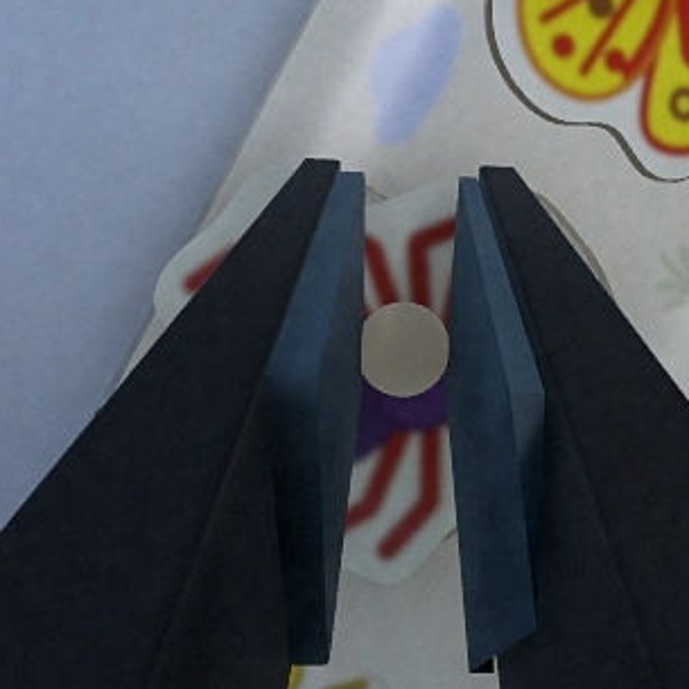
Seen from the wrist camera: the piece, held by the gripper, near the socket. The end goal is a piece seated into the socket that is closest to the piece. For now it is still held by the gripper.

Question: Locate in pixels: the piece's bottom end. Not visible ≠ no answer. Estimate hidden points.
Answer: [387, 363]
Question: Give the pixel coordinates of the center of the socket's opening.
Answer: [439, 355]
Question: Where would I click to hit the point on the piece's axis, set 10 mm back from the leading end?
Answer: [385, 379]
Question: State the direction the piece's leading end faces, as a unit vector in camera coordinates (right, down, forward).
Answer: [-0.03, -0.01, 1.00]
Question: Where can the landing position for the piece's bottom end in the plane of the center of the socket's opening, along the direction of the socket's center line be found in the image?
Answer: [380, 350]
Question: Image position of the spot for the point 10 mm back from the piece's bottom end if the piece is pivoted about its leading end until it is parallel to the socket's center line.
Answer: [398, 382]
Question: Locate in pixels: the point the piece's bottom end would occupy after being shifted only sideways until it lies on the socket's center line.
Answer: [452, 368]
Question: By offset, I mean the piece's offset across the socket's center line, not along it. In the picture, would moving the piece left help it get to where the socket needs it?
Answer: No
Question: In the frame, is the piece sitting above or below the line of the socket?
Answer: Above
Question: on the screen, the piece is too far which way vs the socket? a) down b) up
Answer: b
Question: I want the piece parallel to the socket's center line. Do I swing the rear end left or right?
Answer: right
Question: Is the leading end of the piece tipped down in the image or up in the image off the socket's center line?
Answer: down
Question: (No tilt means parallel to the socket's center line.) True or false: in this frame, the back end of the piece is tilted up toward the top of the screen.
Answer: True
